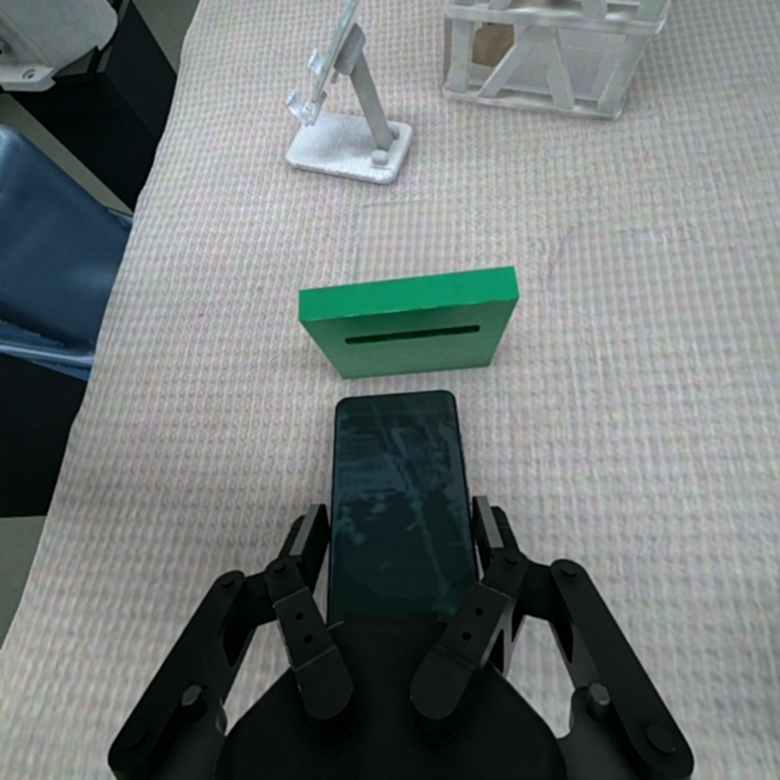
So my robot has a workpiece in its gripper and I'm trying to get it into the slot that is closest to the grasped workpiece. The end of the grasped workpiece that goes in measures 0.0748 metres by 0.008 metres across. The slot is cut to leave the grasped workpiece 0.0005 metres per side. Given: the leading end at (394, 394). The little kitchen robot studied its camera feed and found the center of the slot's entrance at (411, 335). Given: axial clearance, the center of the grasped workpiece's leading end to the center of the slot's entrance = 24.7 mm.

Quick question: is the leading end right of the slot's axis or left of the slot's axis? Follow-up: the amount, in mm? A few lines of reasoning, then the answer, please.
Leading end at (394, 394), slot at (411, 335)
Gap along the axis ≈ 24.7 mm
Pushed straight in, it lands at (392, 357)
Its miss has a component of 20.3 px left
Scale that way ≈ 1.66 px/mm
Offset = 20.3 / 1.66 = 12.2 mm
Answer: Left, 12.2 mm
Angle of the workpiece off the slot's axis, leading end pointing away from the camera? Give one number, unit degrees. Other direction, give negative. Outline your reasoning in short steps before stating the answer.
If it were straight, the workpiece would be seen about 73° from end-on
It's seen about 63° from end-on
Its rear end leans 73 - 63 = 10° toward the camera, so its leading end points away from the camera
Answer: 10
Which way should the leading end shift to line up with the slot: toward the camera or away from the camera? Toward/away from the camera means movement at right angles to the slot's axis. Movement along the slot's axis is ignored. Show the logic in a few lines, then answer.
Leading end at (394, 394), slot at (411, 335)
Gap along the axis ≈ 24.7 mm
Pushed straight in, it lands at (392, 357)
Its miss has a component of 21.0 px away from the camera
Scale that way ≈ 0.69 px/mm
Offset = 21.0 / 0.69 = 30.4 mm
Answer: Toward
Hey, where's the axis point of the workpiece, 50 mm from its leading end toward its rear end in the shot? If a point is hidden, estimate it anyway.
(397, 474)
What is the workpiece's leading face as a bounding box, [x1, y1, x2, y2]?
[342, 388, 449, 400]
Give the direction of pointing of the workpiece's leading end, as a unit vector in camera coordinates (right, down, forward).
[-0.03, -0.89, 0.46]
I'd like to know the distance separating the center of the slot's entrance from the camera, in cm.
20.1 cm
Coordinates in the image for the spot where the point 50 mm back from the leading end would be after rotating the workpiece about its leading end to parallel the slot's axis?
(399, 476)
